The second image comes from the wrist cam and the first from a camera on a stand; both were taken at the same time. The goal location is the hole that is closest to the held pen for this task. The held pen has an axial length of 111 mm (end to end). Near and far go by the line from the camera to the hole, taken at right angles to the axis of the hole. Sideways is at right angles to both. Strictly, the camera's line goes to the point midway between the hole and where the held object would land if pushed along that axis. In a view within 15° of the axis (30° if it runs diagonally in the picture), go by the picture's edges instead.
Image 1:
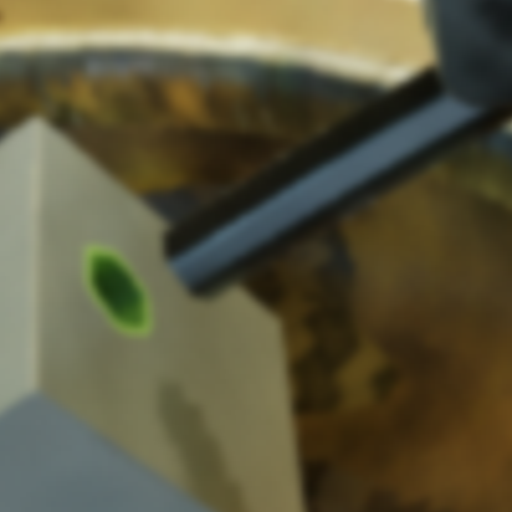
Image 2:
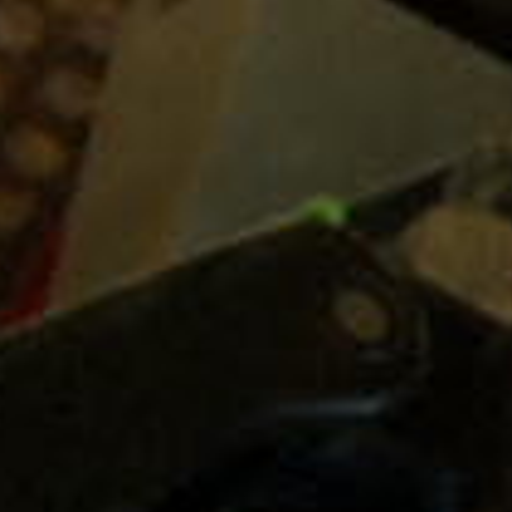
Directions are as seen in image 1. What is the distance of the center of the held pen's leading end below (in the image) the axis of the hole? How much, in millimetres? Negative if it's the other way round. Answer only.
1.5
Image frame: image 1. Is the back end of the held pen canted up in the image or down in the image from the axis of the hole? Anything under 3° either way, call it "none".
none
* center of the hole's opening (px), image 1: (118, 290)
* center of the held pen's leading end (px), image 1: (188, 265)
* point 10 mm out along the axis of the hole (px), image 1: (197, 241)
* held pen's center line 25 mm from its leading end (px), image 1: (404, 133)
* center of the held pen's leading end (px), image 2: (375, 227)
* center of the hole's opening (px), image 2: (328, 243)
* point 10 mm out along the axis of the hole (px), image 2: (372, 227)
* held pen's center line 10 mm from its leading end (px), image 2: (420, 210)
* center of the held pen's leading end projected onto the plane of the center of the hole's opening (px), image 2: (340, 240)
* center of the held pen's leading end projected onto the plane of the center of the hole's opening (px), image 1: (124, 304)
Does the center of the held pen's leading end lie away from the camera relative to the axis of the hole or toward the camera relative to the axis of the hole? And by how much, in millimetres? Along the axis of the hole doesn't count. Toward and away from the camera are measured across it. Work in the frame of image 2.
away, 1.6 mm
